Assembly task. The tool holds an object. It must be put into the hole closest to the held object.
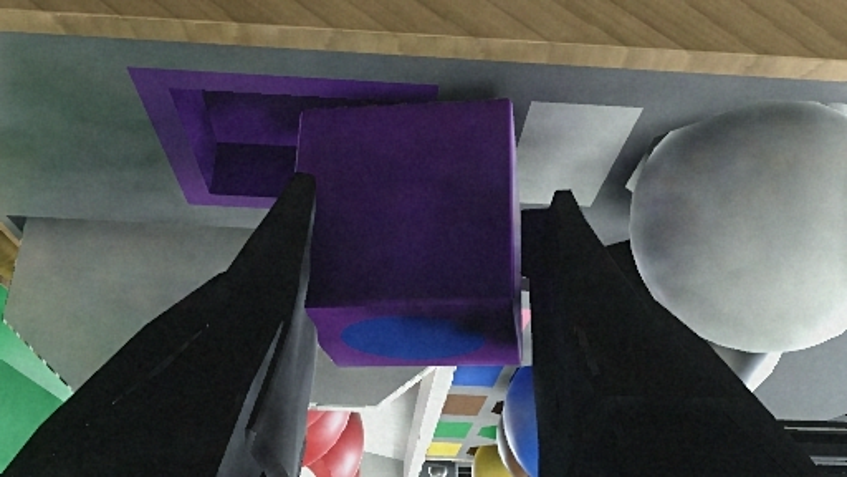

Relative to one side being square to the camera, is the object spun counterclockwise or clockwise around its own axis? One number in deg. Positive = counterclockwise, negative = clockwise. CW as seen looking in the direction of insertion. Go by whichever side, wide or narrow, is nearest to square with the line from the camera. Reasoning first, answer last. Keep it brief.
Across its leading end, its midline runs from (325, 158) to (516, 149)
Square to the camera, that would run from (322, 150) to (515, 156)
So it's rolled about 9° counterclockwise
Final answer: 9

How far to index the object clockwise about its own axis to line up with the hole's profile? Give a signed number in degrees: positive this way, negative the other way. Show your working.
Across its leading end, its midline runs from (325, 158) to (516, 149)
Matched to the hole, that would run from (322, 147) to (514, 159)
So it's rolled about 12° counterclockwise
Final answer: 12

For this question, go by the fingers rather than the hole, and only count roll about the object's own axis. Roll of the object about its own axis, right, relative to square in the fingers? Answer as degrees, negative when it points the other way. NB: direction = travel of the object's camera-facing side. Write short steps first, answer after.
Across its leading end, its midline runs from (325, 158) to (516, 149)
Square in the fingers, that would run from (322, 149) to (515, 157)
So it's rolled about 10° left
Final answer: -10

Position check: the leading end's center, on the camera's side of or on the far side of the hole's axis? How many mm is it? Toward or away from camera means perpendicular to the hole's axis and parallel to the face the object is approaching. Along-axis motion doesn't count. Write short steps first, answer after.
Leading end at (419, 153), hole at (296, 152)
Gap along the axis ≈ 2.0 mm
Pushed straight in, it lands at (419, 138)
Its miss has a component of 24.8 px towards the camera
Scale that way ≈ 4.26 px/mm
Offset = 24.8 / 4.26 = 5.8 mm
Final answer: camera's side, 5.8 mm
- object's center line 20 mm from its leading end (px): (413, 320)
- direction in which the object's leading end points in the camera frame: [0.03, -0.91, 0.40]
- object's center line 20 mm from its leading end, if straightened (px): (412, 320)
